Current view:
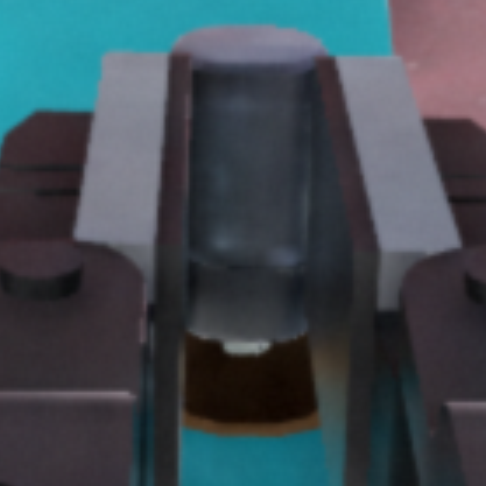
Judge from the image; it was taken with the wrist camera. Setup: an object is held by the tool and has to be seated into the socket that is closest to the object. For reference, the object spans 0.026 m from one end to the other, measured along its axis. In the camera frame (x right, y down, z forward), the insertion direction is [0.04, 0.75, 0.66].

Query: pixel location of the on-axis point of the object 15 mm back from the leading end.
x=247, y=178
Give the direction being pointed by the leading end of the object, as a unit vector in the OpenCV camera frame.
[0.01, 0.94, 0.33]
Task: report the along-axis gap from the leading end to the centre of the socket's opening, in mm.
2.5
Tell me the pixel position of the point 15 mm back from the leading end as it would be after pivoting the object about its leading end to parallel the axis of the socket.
x=245, y=220
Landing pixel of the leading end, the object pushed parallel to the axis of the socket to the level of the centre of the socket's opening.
x=244, y=365
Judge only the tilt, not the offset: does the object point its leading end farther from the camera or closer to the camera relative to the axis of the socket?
closer
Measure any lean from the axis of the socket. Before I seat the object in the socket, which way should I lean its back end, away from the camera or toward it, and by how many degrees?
Toward the camera, by 22 degrees.
